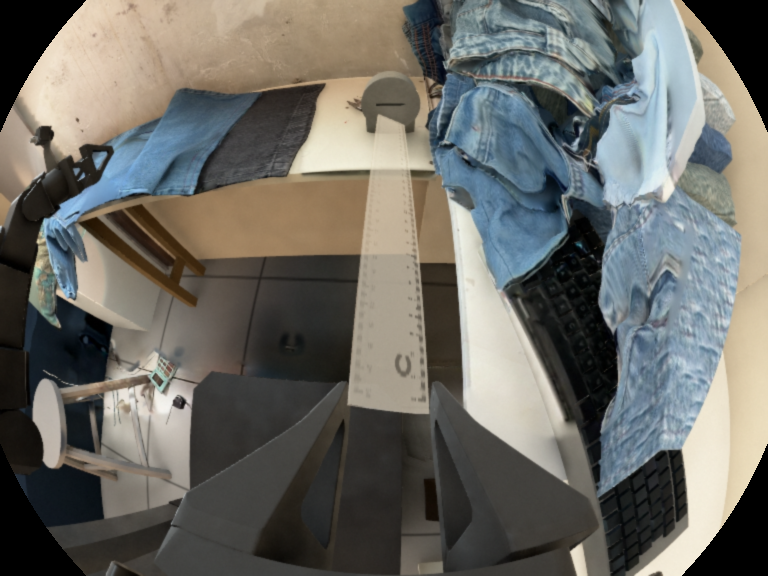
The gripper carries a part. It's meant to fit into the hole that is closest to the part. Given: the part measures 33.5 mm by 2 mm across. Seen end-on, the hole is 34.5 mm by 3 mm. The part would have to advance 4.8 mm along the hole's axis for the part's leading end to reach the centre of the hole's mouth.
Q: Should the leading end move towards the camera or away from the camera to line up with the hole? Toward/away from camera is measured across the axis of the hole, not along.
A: Towards

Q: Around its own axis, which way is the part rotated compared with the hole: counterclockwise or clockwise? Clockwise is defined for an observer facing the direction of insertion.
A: Clockwise

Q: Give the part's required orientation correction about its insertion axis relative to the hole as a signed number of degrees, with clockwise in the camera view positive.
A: -25°

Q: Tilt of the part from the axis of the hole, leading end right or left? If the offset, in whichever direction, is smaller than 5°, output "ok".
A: ok

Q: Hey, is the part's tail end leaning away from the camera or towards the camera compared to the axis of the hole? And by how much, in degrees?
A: 1° towards

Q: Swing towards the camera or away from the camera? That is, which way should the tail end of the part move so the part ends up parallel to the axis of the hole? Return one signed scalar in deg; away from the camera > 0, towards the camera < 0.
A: 1

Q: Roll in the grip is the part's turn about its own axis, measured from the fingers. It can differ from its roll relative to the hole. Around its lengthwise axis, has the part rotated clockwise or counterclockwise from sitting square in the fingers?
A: Clockwise
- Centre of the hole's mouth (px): (390, 104)
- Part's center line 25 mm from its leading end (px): (391, 126)
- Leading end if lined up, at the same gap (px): (390, 105)
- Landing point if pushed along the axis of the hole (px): (391, 118)
